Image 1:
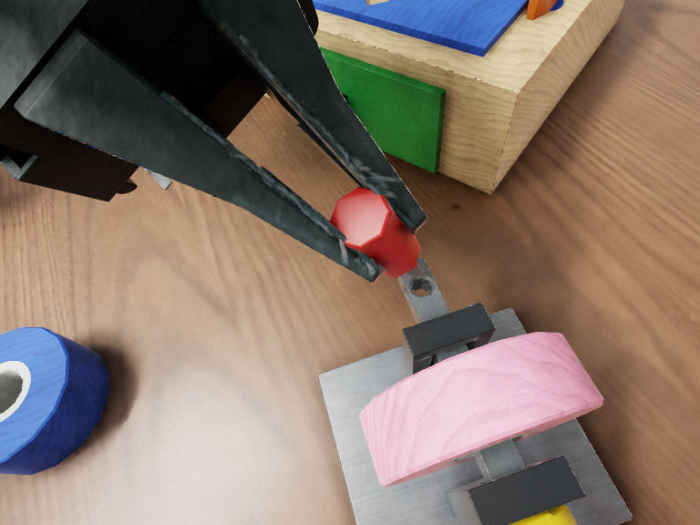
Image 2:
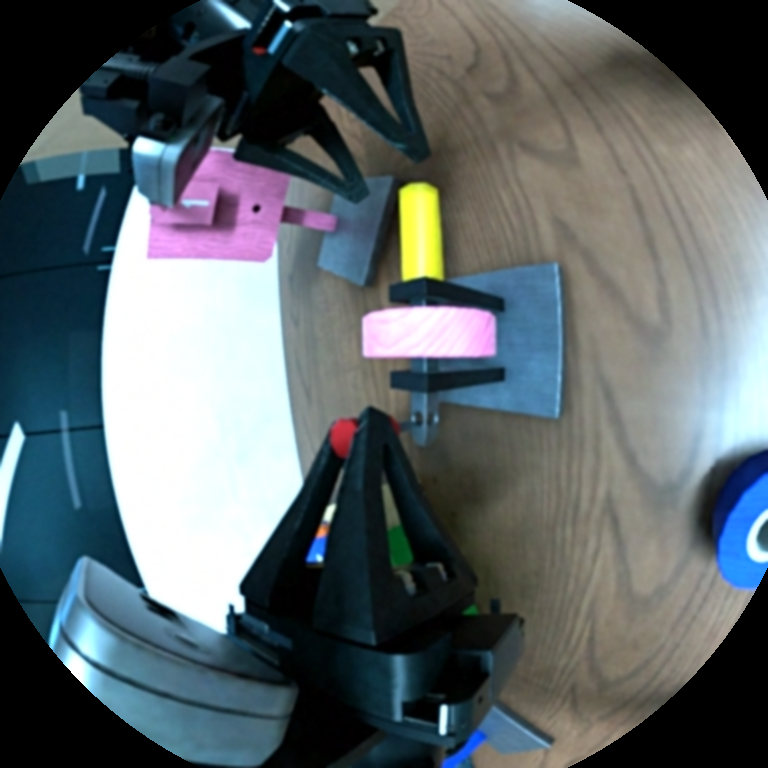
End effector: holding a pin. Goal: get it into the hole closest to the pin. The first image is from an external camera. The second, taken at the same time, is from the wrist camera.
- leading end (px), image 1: [417, 274]
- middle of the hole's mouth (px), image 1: [421, 285]
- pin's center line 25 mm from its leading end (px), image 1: [397, 254]
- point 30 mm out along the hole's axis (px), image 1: [423, 241]
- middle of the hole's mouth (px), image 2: [417, 418]
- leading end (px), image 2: [412, 425]
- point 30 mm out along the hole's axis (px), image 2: [373, 428]
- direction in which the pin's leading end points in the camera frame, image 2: [0.53, 0.02, 0.85]
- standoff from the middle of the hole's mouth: 5 mm
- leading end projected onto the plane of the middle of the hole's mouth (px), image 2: [418, 423]
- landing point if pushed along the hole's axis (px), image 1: [416, 280]
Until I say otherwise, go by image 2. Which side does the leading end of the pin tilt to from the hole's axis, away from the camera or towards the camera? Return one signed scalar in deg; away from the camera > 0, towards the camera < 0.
20
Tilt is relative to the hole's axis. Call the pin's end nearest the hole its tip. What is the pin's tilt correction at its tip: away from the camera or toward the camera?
The tip needs 20° toward the camera.
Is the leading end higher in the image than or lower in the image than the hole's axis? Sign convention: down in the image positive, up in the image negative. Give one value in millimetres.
3
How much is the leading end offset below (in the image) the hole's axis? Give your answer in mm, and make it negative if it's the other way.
3
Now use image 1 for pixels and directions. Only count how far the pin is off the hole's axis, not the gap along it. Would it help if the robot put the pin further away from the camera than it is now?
No
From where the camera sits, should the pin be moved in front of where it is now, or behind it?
in front
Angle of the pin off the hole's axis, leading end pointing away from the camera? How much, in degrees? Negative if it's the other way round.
15
